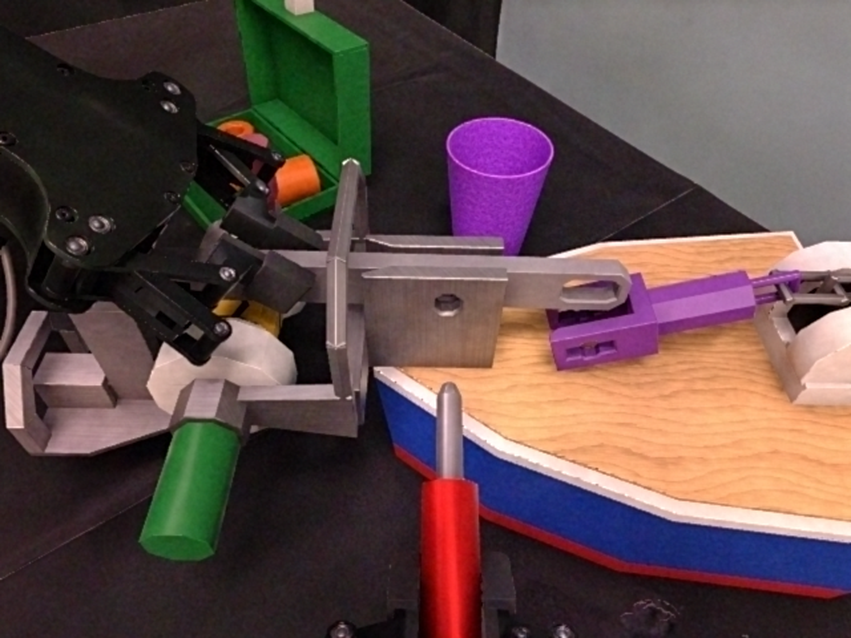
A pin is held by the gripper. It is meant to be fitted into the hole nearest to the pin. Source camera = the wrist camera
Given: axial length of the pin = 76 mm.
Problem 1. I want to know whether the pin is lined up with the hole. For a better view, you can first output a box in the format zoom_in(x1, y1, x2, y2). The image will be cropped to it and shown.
zoom_in(330, 250, 580, 500)
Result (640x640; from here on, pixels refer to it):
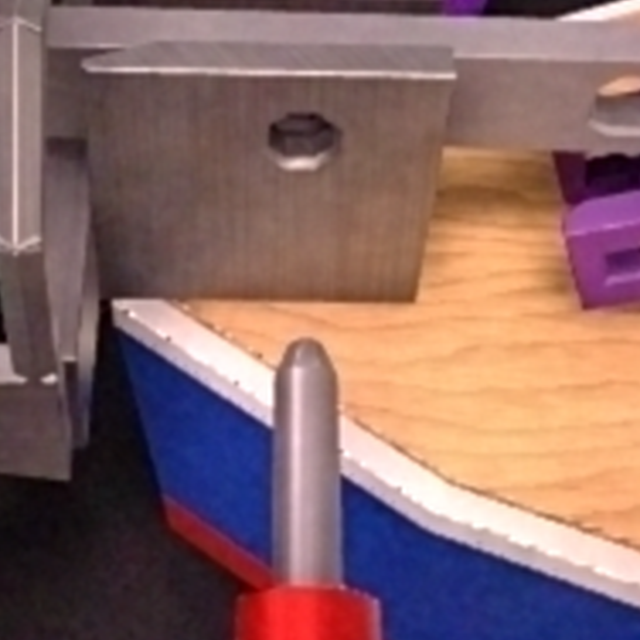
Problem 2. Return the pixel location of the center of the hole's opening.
[301, 140]
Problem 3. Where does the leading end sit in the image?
[305, 343]
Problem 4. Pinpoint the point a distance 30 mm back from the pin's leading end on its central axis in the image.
[306, 577]
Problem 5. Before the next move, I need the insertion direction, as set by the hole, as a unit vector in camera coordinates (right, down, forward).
[0.01, -0.75, 0.66]
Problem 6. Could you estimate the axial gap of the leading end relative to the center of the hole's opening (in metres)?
0.0321 m
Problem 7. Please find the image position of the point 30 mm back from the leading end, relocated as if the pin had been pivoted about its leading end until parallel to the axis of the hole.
[309, 561]
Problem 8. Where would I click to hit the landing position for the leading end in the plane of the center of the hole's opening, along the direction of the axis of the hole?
[301, 155]
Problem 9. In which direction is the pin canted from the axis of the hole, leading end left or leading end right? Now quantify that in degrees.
right, 1 degree
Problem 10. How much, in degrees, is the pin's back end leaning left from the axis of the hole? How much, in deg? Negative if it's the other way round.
1
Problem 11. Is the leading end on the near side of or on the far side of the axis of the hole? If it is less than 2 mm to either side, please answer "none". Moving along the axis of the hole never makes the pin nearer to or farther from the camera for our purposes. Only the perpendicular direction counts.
far side
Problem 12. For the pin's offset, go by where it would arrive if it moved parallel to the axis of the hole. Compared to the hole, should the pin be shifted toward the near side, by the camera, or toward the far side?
Toward the near side, 3.0 mm.
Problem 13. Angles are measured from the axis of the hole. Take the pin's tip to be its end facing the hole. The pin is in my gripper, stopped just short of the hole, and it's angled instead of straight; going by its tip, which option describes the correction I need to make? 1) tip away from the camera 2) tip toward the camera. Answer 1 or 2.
1
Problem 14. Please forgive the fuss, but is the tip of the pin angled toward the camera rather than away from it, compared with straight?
Yes
